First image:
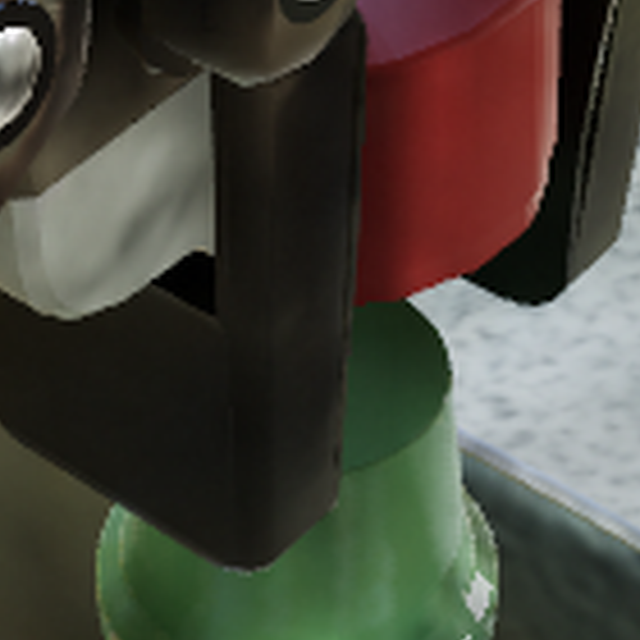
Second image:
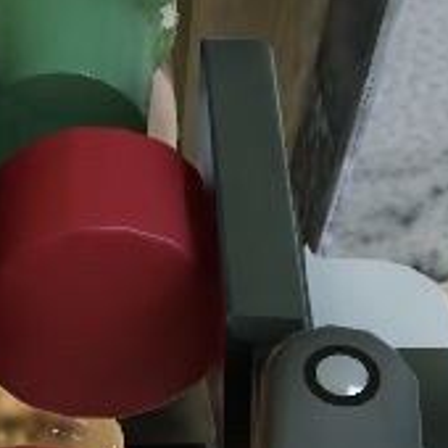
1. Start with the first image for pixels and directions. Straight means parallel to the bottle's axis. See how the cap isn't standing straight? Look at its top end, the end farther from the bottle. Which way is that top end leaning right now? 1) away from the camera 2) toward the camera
1
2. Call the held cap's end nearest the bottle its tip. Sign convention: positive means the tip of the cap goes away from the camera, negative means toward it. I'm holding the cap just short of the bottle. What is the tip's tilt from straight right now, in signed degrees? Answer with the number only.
-3
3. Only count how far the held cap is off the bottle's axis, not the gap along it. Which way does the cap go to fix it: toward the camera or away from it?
Toward the camera, 3.0 mm.
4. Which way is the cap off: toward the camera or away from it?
Away from the camera, 3.0 mm.
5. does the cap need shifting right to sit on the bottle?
no
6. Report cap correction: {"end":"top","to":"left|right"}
{"end":"top","to":"right"}
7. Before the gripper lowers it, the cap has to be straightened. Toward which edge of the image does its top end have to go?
Right
